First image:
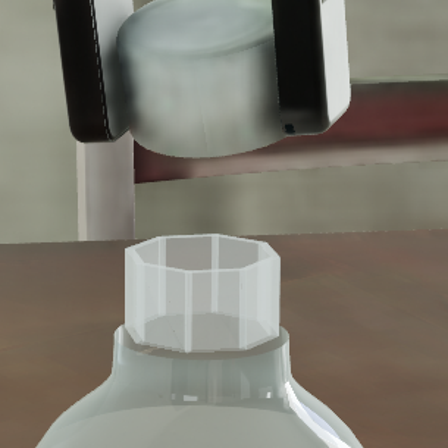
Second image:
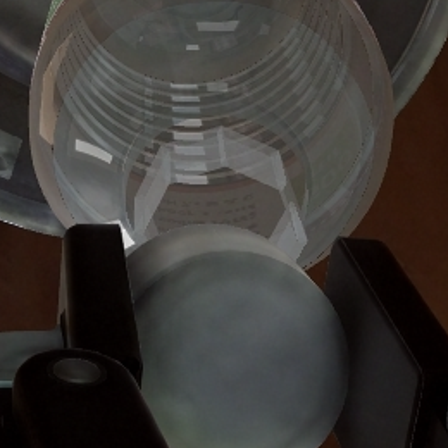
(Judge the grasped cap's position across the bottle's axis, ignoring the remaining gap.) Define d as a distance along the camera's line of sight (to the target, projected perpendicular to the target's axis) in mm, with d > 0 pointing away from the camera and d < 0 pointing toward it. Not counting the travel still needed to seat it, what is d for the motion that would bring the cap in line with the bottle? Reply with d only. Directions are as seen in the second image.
-4
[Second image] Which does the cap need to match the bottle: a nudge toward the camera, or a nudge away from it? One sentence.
It needs a nudge toward the camera.
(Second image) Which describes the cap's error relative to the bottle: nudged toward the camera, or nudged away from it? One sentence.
It's nudged away from the camera.
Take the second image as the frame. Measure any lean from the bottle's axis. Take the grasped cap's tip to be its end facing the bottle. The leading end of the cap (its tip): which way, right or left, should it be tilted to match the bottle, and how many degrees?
Right, 8°
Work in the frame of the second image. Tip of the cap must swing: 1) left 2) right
2
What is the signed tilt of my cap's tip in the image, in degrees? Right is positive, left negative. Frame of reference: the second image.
-8°
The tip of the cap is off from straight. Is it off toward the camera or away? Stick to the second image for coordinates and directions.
away
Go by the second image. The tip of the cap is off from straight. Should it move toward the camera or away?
toward
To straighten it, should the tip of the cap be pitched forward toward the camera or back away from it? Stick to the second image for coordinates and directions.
The tip should be pitched forward toward the camera.
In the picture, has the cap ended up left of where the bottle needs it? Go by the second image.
Yes
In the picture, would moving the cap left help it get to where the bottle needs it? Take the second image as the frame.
No
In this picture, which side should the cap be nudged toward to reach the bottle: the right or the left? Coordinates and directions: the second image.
It should be nudged toward the right.
